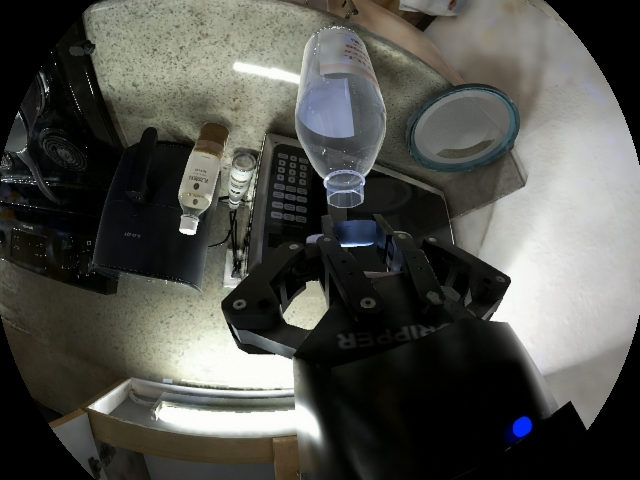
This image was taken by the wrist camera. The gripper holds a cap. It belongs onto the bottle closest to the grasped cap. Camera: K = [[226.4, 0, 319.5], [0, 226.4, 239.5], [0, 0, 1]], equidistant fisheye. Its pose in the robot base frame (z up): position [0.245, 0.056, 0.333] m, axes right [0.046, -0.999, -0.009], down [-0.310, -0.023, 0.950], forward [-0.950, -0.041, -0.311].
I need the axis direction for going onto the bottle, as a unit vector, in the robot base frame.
[0.00, 0.00, -1.00]
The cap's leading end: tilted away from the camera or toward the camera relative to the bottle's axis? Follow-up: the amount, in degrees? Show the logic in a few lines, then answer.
If it were straight, the cap would be seen about 68° from end-on
It's seen about 83° from end-on
Its tail end leans 83 - 68 = 15° away from the camera, so its leading end points toward the camera
So: toward, 15°
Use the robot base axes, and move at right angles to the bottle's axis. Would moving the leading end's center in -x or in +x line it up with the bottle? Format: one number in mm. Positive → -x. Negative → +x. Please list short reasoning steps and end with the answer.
Move right ≈ -4.5 mm, along [0.18, -0.98, 0.00]
Move away from the camera ≈ -11.5 mm, along [-0.98, -0.18, 0.00]
x: -4.5 × 0.18 + -11.5 × -0.98 = 10.5 mm
So: -10.5
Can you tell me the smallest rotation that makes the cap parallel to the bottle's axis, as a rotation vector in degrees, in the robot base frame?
[-4, 14, 0]
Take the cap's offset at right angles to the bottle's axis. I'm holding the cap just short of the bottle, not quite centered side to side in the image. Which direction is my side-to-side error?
Rightward.
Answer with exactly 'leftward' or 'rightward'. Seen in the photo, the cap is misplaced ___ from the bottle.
rightward
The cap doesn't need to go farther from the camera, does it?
No, it doesn't.
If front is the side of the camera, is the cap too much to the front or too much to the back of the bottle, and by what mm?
Too much to the back, 11.5 mm.
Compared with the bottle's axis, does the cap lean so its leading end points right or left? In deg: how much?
left, 1°
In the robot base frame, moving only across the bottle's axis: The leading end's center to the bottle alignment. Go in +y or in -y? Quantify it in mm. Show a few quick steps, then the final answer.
Move right ≈ -4.5 mm, along [0.18, -0.98, 0.00]
Move away from the camera ≈ -11.5 mm, along [-0.98, -0.18, 0.00]
y: -4.5 × -0.98 + -11.5 × -0.18 = 6.5 mm
So: +y, 6.5 mm
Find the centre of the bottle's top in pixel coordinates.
(345,199)
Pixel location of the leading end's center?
(352,223)
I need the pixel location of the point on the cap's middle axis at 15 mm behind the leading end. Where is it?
(354,243)
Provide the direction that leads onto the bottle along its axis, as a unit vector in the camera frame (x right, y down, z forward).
[0.01, -0.95, 0.31]
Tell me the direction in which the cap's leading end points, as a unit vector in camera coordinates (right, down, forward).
[-0.05, -1.00, 0.06]
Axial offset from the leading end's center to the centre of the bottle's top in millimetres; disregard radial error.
13.0 mm
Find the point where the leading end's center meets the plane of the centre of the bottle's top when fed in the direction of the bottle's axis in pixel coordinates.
(352,206)
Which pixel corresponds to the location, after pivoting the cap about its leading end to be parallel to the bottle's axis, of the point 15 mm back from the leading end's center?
(353,243)
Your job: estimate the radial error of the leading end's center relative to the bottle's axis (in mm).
12.3 mm
